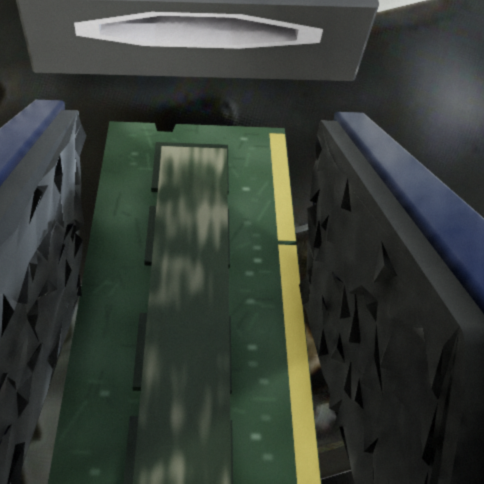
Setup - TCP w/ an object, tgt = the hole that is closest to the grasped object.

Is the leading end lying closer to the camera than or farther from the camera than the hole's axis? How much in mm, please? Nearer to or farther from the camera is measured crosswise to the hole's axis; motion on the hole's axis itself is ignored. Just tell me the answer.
farther, 10 mm
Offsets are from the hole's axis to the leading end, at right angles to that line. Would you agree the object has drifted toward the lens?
No
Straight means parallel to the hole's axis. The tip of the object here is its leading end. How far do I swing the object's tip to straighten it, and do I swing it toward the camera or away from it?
12°, toward the camera
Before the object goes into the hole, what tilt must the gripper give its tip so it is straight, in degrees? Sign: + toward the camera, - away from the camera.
+12°
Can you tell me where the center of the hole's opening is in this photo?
(198, 30)
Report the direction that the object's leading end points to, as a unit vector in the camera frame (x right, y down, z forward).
[0.02, -0.66, 0.75]
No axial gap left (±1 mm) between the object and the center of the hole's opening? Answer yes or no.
no
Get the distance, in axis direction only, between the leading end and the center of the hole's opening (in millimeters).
13 mm
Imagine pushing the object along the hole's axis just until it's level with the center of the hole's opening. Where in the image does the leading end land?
(197, 68)
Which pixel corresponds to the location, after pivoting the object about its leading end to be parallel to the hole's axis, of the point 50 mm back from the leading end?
(193, 451)
